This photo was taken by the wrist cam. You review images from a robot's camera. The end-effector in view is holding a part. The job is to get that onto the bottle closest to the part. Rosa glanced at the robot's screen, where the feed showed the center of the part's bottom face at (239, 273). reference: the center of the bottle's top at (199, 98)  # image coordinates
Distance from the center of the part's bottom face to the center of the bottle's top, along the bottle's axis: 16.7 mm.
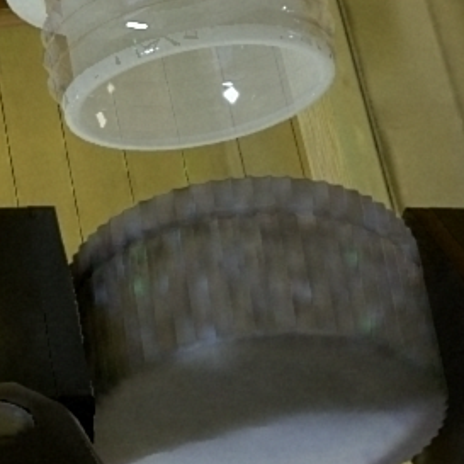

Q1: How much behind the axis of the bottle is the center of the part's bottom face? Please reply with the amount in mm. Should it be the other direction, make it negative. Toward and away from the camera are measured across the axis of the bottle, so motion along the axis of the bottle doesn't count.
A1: -0.3

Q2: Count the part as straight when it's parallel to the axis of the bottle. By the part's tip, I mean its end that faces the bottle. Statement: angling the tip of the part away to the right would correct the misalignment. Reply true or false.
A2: false

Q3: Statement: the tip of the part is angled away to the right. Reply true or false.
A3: true

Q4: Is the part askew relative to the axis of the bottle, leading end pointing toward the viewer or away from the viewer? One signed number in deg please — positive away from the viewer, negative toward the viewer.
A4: 15
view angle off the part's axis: 59 degrees
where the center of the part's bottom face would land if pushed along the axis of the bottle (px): (201, 96)
